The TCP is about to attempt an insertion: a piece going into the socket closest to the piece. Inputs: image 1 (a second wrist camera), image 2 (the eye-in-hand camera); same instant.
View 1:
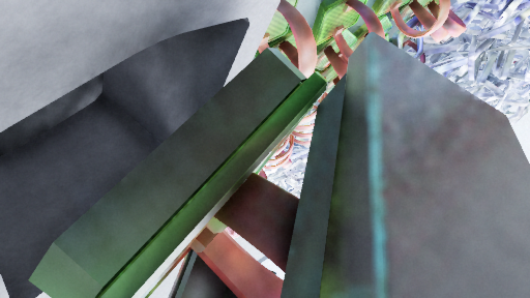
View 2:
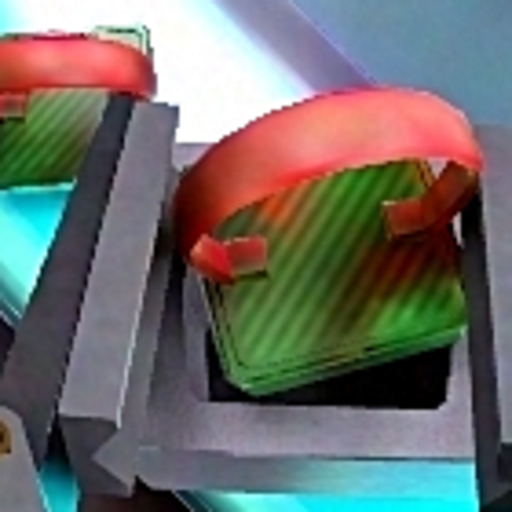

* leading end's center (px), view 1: [170, 179]
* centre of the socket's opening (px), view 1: [132, 167]
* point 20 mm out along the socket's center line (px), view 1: [225, 248]
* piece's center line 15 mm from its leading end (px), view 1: [237, 239]
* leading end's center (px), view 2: [324, 263]
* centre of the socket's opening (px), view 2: [322, 291]
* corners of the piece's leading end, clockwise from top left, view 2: [176, 193], [408, 138], [480, 336], [231, 404]
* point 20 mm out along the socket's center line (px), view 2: [317, 249]
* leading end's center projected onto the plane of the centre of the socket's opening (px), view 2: [325, 275]
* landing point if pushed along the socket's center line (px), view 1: [146, 158]

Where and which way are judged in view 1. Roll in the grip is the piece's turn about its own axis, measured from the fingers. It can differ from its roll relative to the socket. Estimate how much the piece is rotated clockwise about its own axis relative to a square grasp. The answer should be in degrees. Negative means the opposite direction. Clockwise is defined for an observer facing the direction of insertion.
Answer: -19

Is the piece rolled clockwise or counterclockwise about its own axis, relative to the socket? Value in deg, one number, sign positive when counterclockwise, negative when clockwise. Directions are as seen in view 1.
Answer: 19

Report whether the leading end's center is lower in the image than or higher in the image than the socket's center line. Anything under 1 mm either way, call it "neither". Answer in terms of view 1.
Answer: higher

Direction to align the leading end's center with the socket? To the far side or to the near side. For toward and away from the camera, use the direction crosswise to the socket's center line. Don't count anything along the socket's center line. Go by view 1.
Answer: near side

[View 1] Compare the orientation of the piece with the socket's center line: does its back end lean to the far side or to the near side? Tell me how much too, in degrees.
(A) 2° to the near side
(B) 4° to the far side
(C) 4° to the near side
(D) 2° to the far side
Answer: B

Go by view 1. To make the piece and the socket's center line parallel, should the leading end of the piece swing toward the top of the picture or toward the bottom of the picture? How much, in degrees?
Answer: 1° down
